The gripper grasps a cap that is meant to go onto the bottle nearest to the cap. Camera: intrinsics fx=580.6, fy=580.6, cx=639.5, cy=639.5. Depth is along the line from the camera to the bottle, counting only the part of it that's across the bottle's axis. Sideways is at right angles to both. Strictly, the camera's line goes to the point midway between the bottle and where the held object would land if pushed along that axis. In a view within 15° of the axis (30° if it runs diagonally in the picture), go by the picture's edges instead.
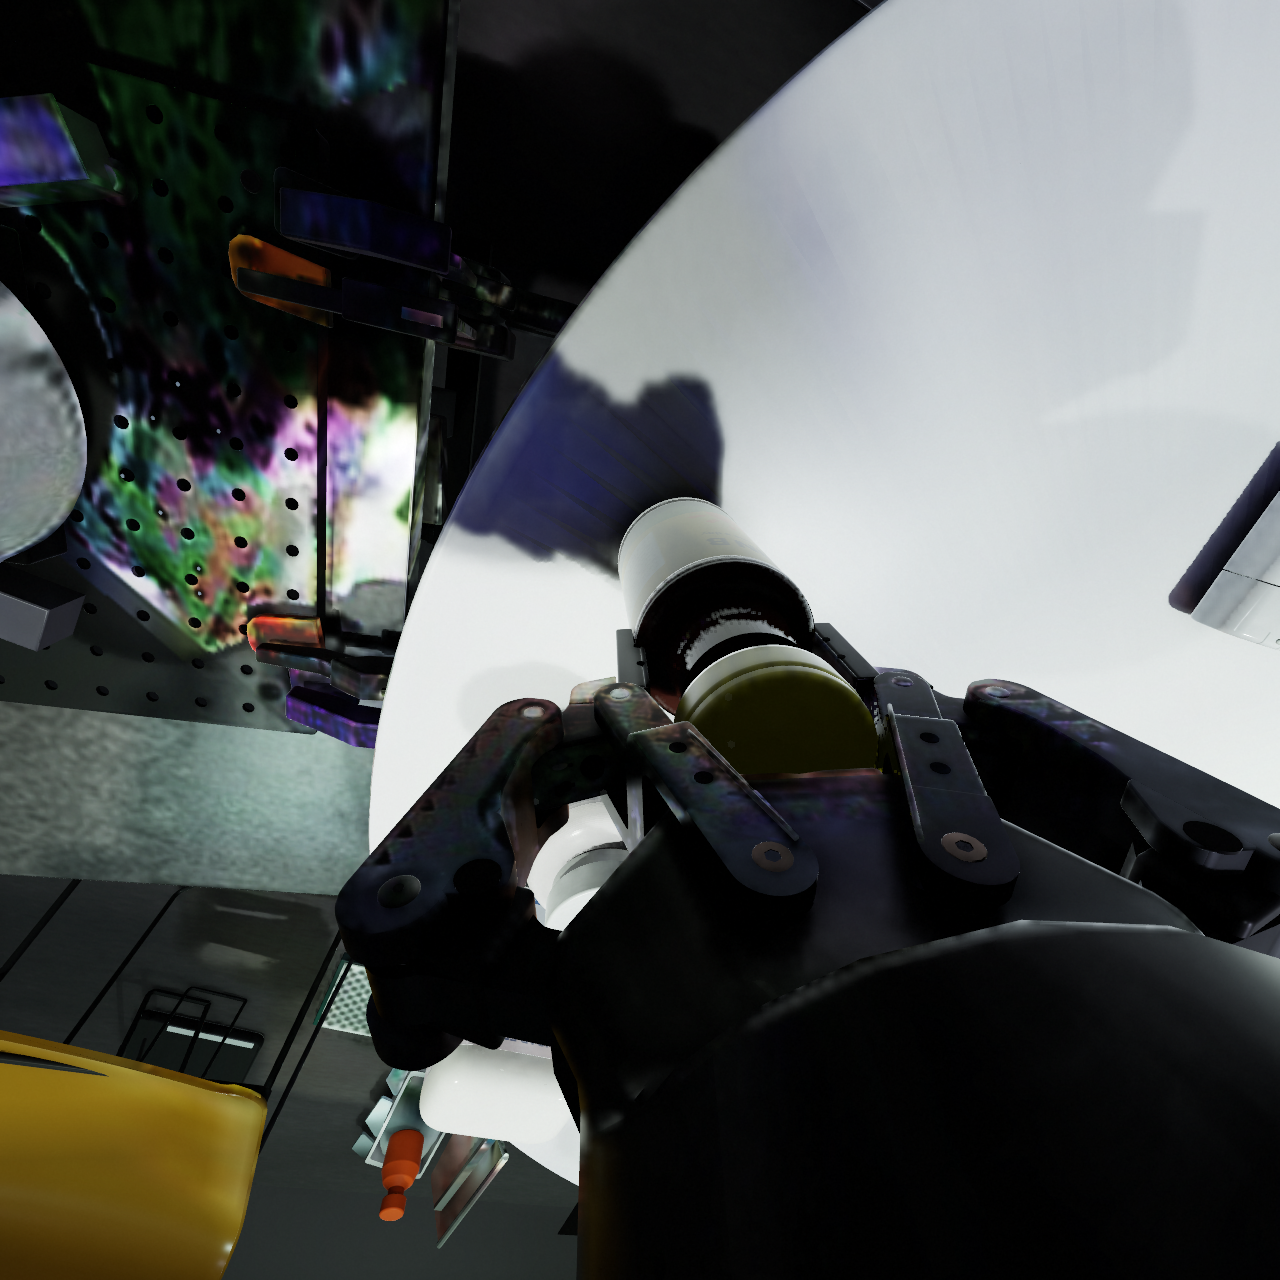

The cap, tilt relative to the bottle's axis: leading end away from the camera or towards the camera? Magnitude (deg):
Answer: 3° away
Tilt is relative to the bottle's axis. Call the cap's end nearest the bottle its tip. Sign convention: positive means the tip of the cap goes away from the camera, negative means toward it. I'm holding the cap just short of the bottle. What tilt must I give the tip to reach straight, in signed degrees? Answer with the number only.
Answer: -3
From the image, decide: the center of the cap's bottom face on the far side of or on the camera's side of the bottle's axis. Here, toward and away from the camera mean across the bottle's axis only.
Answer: Far side
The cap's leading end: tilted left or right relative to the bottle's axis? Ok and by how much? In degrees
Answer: 1° right
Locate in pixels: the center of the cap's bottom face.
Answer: [762, 727]
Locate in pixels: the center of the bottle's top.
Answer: [749, 694]
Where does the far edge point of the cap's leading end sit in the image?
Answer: [794, 791]
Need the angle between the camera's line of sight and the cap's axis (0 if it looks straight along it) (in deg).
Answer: 35
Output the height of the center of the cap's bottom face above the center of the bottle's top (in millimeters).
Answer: 10.8
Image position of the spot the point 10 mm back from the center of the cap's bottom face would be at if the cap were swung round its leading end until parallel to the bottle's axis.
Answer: [776, 755]
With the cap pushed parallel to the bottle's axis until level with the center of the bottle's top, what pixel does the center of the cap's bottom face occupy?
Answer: [749, 701]
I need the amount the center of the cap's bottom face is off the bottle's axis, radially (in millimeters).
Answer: 1.8
